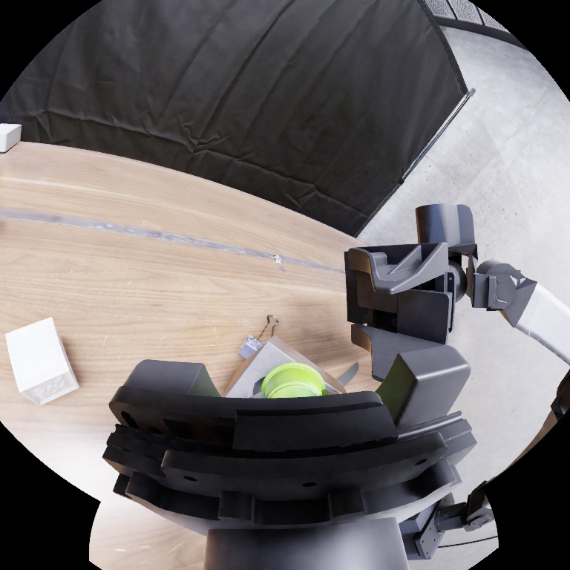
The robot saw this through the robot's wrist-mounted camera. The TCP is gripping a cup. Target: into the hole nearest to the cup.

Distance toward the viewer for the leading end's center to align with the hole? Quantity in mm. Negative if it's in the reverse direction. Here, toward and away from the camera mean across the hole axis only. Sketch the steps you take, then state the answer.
Leading end at (293, 392), hole at (279, 404)
Gap along the axis ≈ 3.0 mm
Pushed straight in, it lands at (293, 391)
Its miss has a component of 15.8 px toward the viewer
Scale that way ≈ 1.13 px/mm
Offset = 15.8 / 1.13 = 14.0 mm
Answer: -14.0

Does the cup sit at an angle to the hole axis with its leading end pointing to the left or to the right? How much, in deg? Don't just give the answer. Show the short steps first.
Leading end at (293, 392)
10 mm back along its center line: (293, 397)
If it were straight, that would be at (292, 397)
The difference has a component of 1.2 px to the right
At about 1.36 px/mm, that's 1.2 / 1.36 = 0.9 mm
Its back end leans asin(0.9 / 10) = 5° that way, so its leading end points to the left
Answer: Left, 5 deg

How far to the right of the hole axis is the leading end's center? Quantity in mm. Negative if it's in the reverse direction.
8.7

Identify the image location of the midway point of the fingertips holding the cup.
(291, 395)

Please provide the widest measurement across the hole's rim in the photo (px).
65 px

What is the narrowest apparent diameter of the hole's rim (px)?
57 px

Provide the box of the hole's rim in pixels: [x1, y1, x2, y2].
[247, 374, 311, 431]

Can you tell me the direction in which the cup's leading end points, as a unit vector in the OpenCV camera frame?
[0.00, 0.10, 1.00]

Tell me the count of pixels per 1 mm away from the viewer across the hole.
1.1

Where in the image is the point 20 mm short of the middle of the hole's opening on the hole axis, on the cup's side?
(275, 414)
